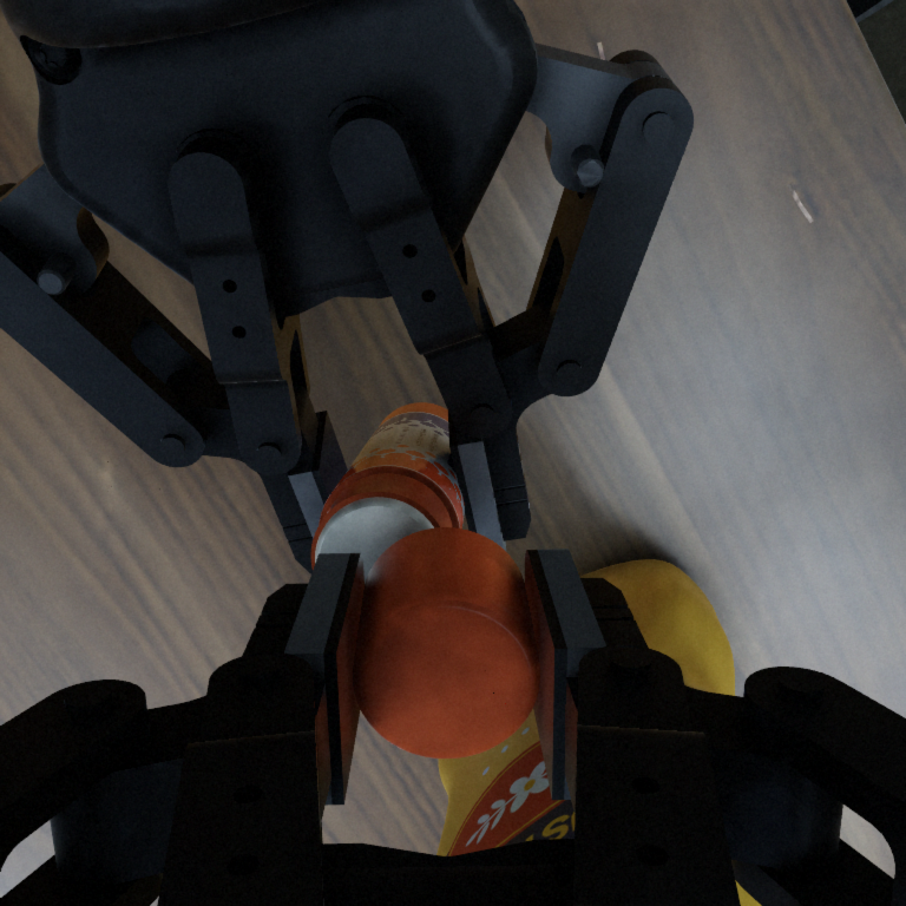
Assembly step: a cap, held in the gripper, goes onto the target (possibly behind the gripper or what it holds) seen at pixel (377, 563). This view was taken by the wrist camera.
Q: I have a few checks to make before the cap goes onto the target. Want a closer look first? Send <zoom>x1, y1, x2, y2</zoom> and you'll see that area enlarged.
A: <zoom>260, 250, 760, 750</zoom>
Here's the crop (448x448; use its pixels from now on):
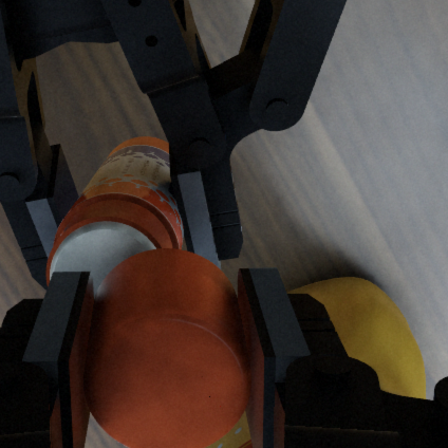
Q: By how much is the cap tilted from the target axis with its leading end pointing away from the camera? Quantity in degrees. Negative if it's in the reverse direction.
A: -5.7
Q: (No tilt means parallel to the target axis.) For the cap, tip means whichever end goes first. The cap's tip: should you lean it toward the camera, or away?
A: away
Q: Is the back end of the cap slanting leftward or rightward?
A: It slants rightward.
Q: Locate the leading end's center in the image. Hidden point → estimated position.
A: [165, 315]
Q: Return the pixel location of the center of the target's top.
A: [105, 280]
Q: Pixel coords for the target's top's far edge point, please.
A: [89, 332]
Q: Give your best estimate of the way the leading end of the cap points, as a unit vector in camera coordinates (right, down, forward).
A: [-0.02, -0.33, 0.94]
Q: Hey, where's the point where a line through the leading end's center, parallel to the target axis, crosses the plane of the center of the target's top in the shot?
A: [168, 299]
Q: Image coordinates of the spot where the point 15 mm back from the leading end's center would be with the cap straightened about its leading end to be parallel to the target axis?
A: [159, 346]
